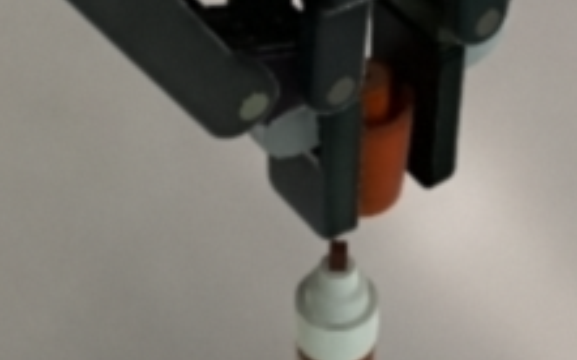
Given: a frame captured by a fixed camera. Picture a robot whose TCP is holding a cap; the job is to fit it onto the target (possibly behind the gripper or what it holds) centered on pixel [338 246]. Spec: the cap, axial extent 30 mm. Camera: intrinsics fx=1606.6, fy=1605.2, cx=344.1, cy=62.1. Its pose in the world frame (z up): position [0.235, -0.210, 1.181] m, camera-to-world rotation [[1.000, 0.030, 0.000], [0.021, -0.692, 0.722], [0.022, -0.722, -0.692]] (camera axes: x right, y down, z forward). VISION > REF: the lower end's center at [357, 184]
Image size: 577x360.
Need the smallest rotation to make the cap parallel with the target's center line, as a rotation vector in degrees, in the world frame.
[0, -1, 0]
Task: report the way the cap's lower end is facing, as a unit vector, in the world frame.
[-0.01, 0.00, -1.00]
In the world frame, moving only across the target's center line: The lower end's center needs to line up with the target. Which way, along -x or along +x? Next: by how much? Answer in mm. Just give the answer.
-x, 3.4 mm
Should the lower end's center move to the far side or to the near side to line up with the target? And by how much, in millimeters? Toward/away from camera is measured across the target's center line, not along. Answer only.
Near side, 3.4 mm
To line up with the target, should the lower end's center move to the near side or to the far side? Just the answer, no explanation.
Near side
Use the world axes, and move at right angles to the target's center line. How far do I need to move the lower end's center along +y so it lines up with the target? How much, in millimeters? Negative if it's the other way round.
-3.3
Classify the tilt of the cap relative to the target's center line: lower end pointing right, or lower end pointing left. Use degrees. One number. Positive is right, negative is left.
-1
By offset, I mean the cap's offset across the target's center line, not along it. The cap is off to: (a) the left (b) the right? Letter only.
b
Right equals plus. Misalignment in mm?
3.3 mm
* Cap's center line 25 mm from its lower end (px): [362, 95]
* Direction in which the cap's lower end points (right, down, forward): [-0.03, 0.72, 0.69]
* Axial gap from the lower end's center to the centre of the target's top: 15.4 mm
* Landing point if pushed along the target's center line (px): [355, 234]
